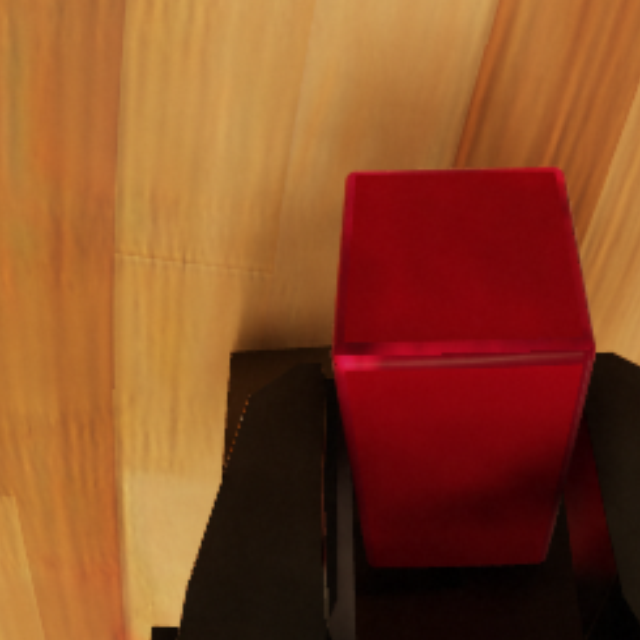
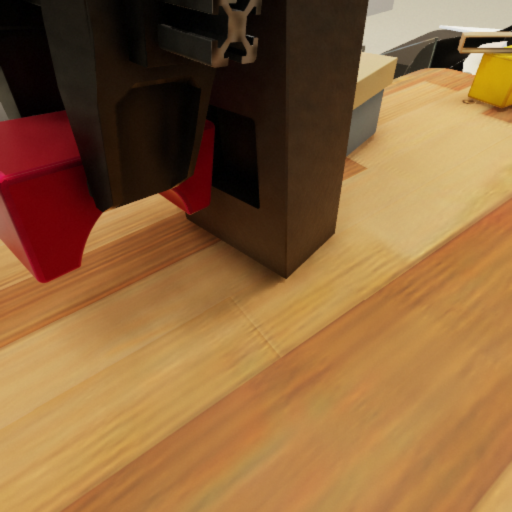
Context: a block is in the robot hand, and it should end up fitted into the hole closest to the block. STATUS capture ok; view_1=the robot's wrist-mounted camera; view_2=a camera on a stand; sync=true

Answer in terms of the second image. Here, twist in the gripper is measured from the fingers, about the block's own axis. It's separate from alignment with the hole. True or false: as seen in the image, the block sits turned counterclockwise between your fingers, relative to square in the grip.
False

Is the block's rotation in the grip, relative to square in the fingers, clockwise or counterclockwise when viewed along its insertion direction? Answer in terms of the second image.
Clockwise

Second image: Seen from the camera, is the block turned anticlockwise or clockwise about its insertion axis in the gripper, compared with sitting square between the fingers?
Clockwise

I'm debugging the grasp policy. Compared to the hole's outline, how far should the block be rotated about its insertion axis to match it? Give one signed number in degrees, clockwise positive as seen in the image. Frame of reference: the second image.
-6.1°

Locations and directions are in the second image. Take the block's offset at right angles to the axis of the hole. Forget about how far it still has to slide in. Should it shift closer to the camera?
Yes

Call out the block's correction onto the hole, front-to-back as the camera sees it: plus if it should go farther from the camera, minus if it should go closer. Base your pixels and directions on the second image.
-13 mm

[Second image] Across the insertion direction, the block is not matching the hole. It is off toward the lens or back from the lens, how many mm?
Back from the lens, 13 mm.

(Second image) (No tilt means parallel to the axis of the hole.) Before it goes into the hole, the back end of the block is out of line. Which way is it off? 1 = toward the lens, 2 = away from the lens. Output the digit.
1

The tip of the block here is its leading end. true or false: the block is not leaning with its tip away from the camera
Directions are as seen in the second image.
false

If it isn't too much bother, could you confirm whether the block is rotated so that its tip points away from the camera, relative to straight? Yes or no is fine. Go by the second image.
Yes

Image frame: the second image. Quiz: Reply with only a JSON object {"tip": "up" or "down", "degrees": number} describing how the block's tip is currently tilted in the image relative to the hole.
{"tip": "down", "degrees": 7.4}

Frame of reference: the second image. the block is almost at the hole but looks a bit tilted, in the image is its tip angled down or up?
its tip is angled down.

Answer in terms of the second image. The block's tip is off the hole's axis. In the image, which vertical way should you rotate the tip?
Up

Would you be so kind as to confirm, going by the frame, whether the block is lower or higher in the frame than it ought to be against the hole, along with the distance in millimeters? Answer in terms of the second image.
Higher, 7 mm

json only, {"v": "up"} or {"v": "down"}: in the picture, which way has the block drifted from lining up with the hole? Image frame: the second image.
{"v": "up"}

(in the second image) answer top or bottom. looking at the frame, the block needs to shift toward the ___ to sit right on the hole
bottom
